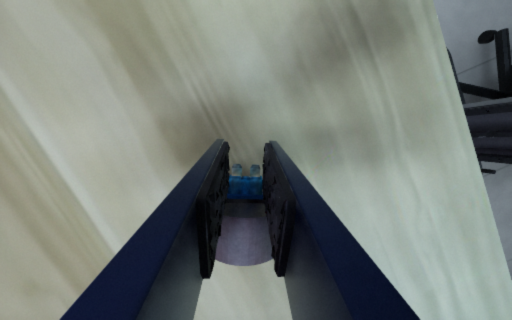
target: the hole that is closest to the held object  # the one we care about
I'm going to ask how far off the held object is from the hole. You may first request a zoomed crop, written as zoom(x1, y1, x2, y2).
zoom(220, 130, 320, 230)
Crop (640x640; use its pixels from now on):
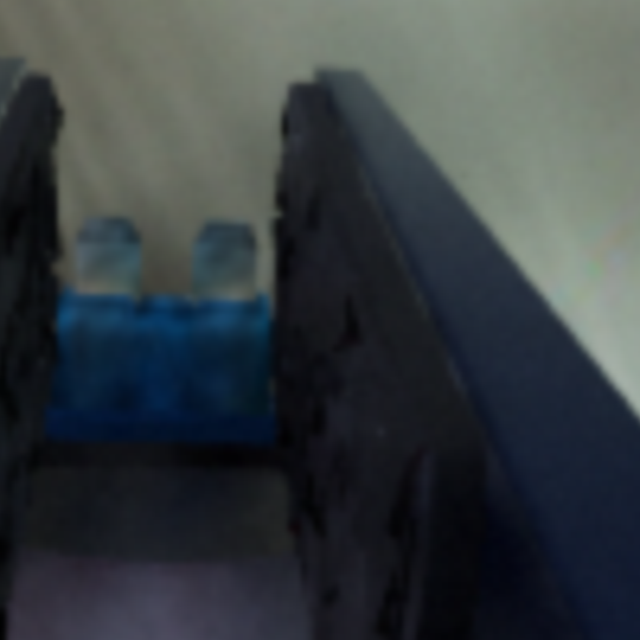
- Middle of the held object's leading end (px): (161, 424)
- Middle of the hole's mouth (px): (163, 444)
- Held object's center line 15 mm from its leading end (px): (166, 264)
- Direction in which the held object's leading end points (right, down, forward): [-0.05, 0.93, 0.36]
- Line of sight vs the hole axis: 70 degrees
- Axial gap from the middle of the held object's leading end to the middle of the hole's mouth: 1.7 mm
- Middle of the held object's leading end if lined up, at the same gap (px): (164, 424)
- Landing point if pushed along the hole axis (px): (161, 444)
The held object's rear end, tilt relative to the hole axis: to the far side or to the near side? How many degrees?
Near side, 14 degrees
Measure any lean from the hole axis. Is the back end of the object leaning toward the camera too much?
Yes
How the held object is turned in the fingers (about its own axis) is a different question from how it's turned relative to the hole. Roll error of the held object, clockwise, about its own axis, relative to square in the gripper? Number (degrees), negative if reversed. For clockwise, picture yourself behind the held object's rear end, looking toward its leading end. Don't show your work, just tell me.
1
